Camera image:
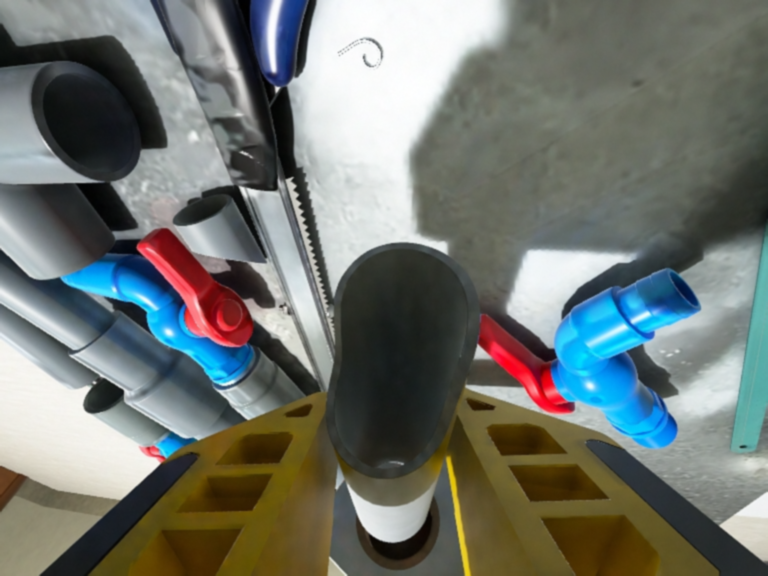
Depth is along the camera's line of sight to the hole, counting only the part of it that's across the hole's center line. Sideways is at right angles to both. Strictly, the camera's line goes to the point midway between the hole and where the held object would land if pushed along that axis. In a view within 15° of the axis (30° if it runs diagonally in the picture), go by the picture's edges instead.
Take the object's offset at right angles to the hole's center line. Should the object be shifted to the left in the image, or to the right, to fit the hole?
It should be shifted to the left.

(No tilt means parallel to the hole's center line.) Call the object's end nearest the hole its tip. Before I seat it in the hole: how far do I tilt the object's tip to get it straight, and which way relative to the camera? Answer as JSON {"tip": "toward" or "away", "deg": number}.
{"tip": "toward", "deg": 6.5}

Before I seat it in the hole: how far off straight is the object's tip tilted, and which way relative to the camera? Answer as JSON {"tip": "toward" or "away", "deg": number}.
{"tip": "away", "deg": 6.5}

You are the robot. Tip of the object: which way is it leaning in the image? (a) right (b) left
b

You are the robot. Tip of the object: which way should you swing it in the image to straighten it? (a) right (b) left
a

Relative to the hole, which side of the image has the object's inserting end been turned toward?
Left
